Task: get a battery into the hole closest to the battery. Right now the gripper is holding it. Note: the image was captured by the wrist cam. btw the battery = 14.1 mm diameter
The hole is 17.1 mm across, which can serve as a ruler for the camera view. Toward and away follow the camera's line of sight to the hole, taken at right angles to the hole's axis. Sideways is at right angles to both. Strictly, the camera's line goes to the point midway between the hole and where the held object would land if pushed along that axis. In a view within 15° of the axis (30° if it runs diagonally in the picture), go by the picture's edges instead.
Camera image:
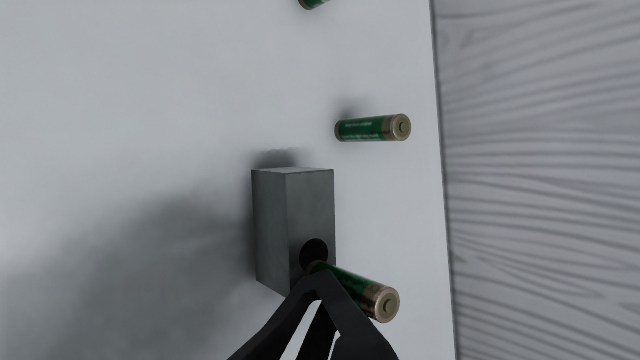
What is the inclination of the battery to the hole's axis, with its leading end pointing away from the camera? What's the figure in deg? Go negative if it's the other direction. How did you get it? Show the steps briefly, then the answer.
If it were straight, the battery would be seen about 38° from end-on
It's seen about 39° from end-on
Its back end leans 39 - 38 = 1° away from the camera, so its leading end points towards the camera
Answer: -1
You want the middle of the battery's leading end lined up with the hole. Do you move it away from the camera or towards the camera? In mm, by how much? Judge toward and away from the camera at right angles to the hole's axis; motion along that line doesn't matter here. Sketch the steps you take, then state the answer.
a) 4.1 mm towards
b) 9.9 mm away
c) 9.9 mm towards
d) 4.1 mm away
Leading end at (315, 273), hole at (313, 255)
Gap along the axis ≈ 0.9 mm
Pushed straight in, it lands at (314, 273)
Its miss has a component of 6.7 px away from the camera
Scale that way ≈ 1.63 px/mm
Offset = 6.7 / 1.63 = 4.1 mm
Answer: a
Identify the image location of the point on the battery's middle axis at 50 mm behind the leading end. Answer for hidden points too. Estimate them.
(389, 306)
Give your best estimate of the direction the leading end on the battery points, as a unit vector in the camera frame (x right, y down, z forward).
[-0.58, -0.06, 0.81]
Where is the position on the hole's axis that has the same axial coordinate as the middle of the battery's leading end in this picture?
(314, 256)
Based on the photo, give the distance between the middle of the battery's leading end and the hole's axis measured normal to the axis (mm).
8.7 mm
